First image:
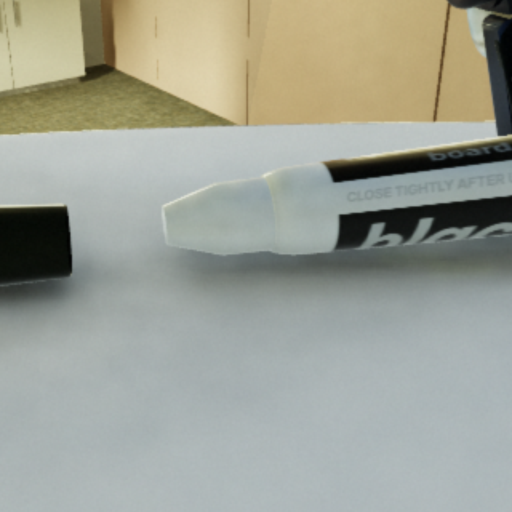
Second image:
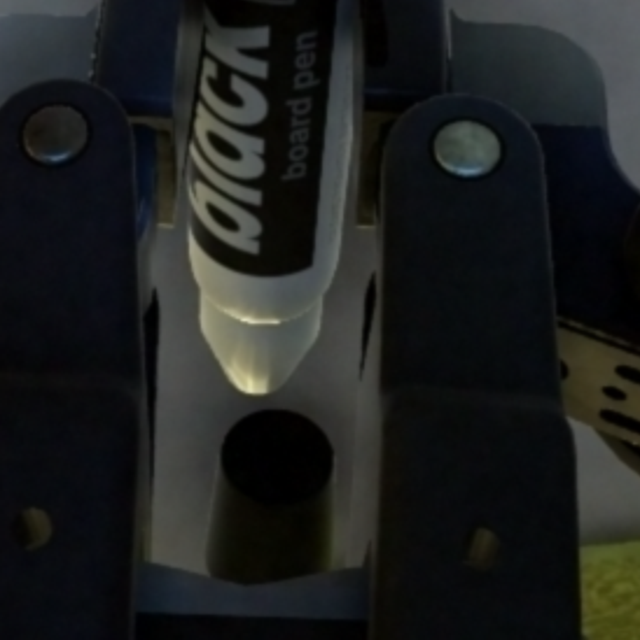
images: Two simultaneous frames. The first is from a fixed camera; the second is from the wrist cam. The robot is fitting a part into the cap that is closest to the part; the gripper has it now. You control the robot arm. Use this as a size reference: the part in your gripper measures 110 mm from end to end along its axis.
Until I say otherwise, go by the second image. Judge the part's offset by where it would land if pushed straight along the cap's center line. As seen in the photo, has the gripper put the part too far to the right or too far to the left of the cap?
It has put it too far to the left.
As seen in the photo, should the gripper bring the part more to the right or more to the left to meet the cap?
It should bring it more to the right.
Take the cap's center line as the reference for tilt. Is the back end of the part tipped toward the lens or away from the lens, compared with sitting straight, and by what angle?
Toward the lens, 2°
